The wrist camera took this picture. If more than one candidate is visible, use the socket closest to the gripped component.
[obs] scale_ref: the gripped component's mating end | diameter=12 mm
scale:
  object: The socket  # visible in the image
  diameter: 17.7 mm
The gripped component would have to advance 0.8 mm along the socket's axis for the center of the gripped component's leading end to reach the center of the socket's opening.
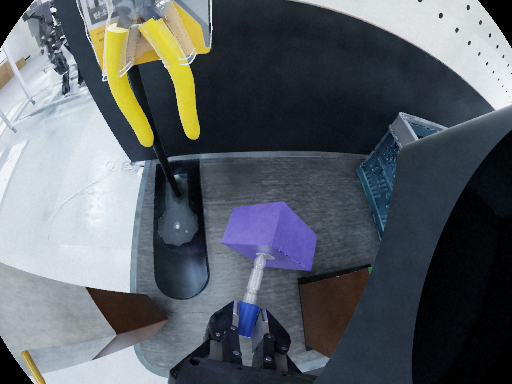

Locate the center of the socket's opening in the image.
(265, 256)
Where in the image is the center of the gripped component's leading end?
(261, 254)
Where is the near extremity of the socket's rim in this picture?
(265, 254)
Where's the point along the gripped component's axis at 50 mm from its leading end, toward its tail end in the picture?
(249, 300)
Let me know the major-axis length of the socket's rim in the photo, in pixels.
16 px
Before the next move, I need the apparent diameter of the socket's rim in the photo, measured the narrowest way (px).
4 px
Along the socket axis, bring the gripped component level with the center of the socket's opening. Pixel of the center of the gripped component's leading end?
(262, 254)
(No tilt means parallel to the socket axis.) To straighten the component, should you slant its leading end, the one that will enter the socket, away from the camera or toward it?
toward
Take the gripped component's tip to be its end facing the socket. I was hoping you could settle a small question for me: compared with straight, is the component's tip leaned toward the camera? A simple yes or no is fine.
No
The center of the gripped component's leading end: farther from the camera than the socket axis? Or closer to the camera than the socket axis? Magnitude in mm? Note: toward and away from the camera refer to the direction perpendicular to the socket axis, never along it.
Unclear from this view: probably between 15.0 mm closer and 6.0 mm farther. A closer look or another angle would help.
